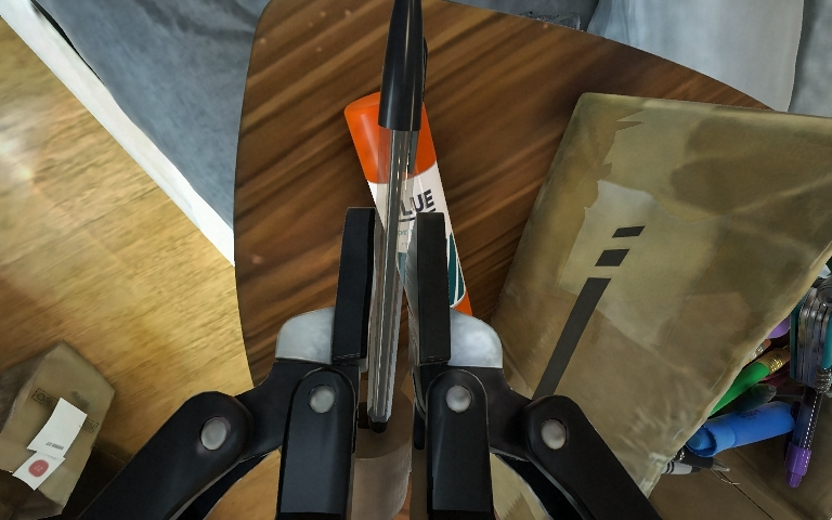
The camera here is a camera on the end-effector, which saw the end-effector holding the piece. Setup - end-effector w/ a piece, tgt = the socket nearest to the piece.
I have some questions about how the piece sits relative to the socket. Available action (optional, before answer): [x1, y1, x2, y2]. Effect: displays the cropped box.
[330, 370, 450, 490]
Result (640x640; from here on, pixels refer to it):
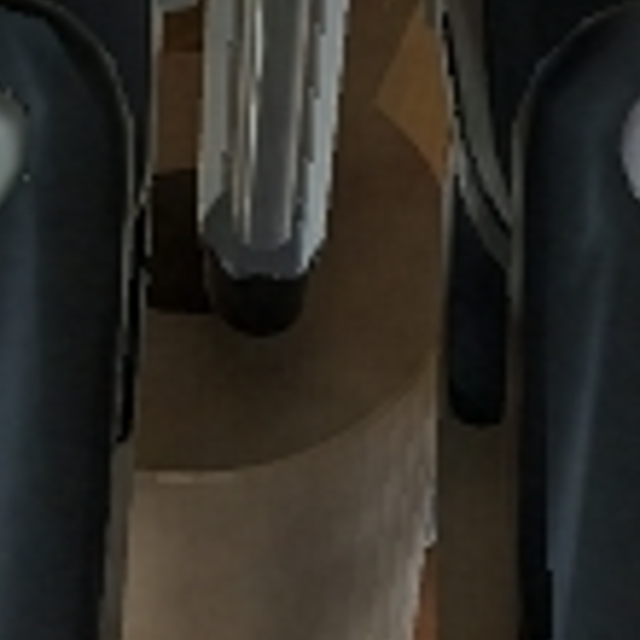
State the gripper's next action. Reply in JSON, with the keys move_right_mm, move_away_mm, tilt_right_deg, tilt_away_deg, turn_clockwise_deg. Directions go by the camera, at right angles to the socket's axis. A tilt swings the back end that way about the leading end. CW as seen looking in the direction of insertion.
{"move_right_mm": -4.4, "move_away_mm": 6.7, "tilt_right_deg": 0, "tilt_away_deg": 7, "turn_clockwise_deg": 0}
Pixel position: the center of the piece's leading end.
[256, 303]
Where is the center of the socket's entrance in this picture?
[200, 239]
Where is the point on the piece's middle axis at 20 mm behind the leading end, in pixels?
[269, 130]
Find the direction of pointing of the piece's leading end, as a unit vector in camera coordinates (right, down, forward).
[-0.10, 0.83, 0.55]
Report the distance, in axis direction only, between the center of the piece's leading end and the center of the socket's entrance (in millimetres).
1.1 mm
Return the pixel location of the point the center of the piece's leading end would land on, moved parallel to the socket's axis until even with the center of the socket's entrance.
[255, 314]
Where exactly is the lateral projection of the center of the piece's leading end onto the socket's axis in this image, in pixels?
[200, 228]
